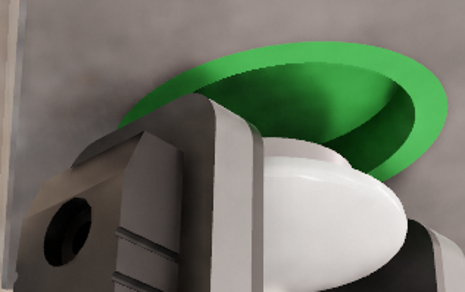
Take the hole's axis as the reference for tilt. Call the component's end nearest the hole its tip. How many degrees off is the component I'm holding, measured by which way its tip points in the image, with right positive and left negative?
7°
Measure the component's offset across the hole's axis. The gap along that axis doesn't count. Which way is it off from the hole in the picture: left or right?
Left
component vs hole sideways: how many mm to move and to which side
2.1 mm, right
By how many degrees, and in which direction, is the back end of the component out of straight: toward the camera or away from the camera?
3°, toward the camera
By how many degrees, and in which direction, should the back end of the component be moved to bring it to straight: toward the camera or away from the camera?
3°, away from the camera
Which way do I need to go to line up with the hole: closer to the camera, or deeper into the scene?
Closer to the camera.
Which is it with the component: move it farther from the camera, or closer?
Move it closer to the camera, 1.3 mm.
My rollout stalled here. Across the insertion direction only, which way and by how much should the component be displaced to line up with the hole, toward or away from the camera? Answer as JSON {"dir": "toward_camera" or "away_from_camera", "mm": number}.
{"dir": "toward_camera", "mm": 1.3}
